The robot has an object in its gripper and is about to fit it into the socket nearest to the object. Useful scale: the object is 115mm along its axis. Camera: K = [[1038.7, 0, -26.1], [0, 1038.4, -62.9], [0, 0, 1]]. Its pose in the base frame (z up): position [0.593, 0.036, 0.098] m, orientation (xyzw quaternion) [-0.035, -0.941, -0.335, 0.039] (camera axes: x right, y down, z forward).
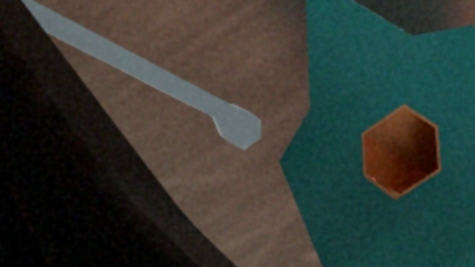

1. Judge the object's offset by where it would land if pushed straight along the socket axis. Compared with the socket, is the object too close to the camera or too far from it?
Too far
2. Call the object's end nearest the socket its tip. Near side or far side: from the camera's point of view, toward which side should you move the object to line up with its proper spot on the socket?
Near side
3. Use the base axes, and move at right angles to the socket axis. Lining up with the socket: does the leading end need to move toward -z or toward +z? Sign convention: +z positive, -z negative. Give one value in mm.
+10
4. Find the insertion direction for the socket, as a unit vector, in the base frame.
[-0.74, 0.68, 0.00]
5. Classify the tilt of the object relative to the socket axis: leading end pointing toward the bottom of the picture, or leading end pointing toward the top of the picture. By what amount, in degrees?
Up, 2°
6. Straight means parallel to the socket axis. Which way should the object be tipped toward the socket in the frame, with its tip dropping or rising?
dropping
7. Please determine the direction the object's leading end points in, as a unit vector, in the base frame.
[-0.73, 0.68, -0.07]
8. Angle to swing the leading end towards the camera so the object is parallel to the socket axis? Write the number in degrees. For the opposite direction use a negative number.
+4
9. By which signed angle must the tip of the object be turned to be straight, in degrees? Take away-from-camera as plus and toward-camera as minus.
-4°
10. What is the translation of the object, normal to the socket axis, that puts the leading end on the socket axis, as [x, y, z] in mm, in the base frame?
[-9.3, -10.2, 10.5]
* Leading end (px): (253,134)
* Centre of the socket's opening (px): (399,151)
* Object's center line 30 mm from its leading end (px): (79,45)
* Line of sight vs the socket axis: 38°
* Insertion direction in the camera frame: [0.76, 0.45, 0.46]
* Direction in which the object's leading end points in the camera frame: [0.75, 0.41, 0.52]
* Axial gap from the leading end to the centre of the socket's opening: 4 mm
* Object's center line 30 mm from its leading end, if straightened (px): (74,31)
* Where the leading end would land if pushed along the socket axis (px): (271,144)
